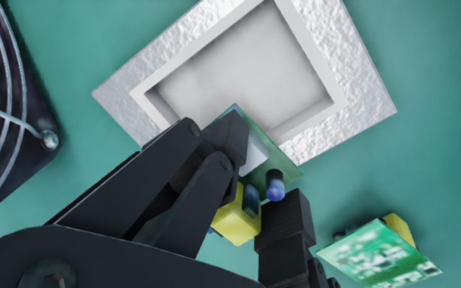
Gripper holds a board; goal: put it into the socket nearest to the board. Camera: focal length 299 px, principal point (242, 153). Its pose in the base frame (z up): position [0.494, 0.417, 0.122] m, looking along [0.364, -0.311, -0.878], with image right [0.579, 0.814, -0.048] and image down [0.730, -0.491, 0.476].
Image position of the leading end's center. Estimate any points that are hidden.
(221, 176)

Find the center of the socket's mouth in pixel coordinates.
(238, 98)

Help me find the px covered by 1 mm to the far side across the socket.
2.8

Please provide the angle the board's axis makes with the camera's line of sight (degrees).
37.7

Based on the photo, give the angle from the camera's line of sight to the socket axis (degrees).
18.4

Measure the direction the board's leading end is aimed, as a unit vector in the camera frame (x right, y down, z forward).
[0.06, -0.54, 0.84]

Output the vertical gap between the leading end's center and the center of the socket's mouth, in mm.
6.0

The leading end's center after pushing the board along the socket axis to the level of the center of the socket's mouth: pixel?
(222, 168)

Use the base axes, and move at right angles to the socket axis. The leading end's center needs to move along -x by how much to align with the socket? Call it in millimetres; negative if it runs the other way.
+19.1

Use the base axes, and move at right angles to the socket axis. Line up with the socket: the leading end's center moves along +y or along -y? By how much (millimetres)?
21.1 mm +y

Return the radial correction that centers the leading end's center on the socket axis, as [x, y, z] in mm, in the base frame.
[-19.1, 21.1, 0.0]

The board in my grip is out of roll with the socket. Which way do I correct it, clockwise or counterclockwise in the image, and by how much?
Clockwise, by 6.9°.

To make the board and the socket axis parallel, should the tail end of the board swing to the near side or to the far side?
Near side

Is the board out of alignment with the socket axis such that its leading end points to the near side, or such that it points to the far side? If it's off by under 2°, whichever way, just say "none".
Near side

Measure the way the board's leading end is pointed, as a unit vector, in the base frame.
[-0.05, 0.05, -1.00]

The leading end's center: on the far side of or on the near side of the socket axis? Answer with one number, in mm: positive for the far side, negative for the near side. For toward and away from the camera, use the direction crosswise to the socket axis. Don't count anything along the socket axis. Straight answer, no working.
+28.4

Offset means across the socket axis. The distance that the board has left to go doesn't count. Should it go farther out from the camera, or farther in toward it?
Farther in toward the camera, 28.4 mm.
